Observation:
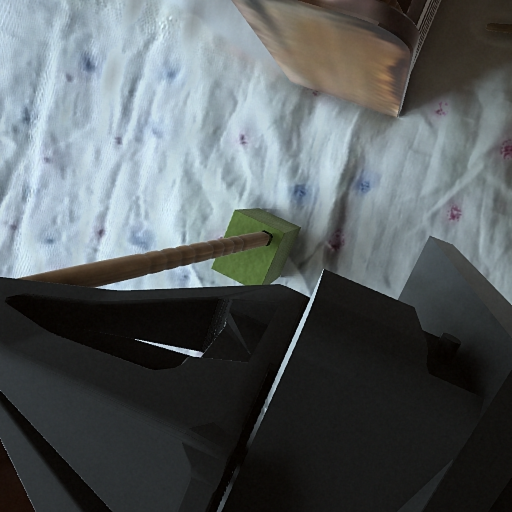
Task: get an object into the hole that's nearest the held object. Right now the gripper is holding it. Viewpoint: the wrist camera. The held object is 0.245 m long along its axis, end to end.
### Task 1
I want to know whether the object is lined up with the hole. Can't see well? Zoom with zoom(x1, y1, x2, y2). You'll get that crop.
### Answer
zoom(220, 190, 320, 290)
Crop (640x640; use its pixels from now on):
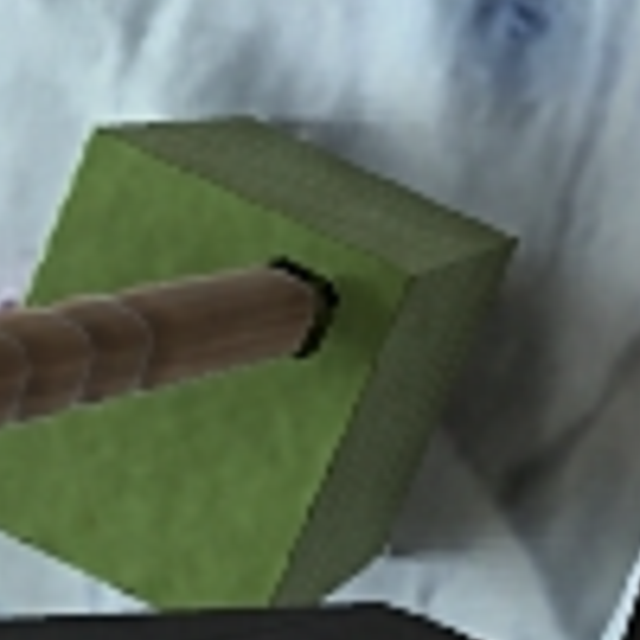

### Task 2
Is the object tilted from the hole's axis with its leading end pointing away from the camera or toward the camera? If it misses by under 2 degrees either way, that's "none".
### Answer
toward

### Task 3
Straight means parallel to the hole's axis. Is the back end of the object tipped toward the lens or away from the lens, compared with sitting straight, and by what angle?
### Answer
Away from the lens, 11°
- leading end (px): (278, 310)
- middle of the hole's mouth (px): (289, 308)
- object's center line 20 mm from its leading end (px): (166, 334)
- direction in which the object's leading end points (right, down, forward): [0.46, -0.13, 0.88]
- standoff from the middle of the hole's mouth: 3 mm
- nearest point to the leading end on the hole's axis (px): (279, 311)
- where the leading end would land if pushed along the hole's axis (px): (288, 307)
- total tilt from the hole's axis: 12 degrees
